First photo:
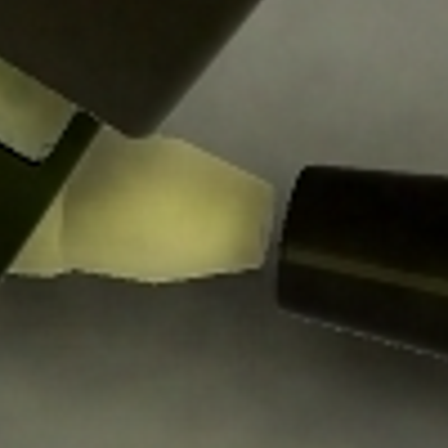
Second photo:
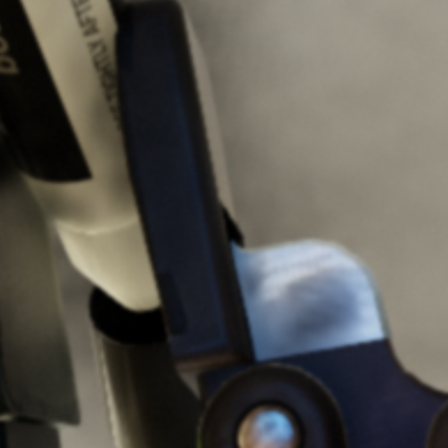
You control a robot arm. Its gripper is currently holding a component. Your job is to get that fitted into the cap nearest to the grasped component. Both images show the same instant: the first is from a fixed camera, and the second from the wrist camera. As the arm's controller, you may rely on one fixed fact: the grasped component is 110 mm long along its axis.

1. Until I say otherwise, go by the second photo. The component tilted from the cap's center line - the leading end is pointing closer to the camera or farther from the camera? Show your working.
Leading end at (147, 283)
30 mm back along its center line: (80, 113)
If it were straight, that would be at (103, 101)
The difference has a component of 5.1 px closer to the camera
At about 5.98 px/mm, that's 5.1 / 5.98 = 0.9 mm
Its rear end leans asin(0.9 / 30) = 2° that way, so its leading end points farther from the camera
Final answer: Farther
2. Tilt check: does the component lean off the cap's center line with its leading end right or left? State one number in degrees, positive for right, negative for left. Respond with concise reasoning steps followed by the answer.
Leading end at (147, 283)
30 mm back along its center line: (80, 113)
If it were straight, that would be at (103, 101)
The difference has a component of 25.3 px left
At about 9.42 px/mm, that's 25.3 / 9.42 = 2.7 mm
Its rear end leans asin(2.7 / 30) = 5° that way, so its leading end points right
Final answer: 5
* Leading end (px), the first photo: (267, 227)
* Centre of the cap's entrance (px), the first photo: (299, 238)
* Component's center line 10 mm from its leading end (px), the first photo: (168, 210)
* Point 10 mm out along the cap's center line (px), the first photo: (202, 221)
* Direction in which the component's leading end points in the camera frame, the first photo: [0.98, 0.15, -0.09]
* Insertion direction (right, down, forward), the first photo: [0.97, 0.15, -0.18]
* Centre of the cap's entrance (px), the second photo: (147, 300)
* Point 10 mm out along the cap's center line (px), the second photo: (134, 246)
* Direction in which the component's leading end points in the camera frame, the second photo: [0.17, 0.73, 0.66]
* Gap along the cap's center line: 3.4 mm
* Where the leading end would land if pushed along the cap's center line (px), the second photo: (151, 301)
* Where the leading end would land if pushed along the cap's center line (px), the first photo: (300, 232)
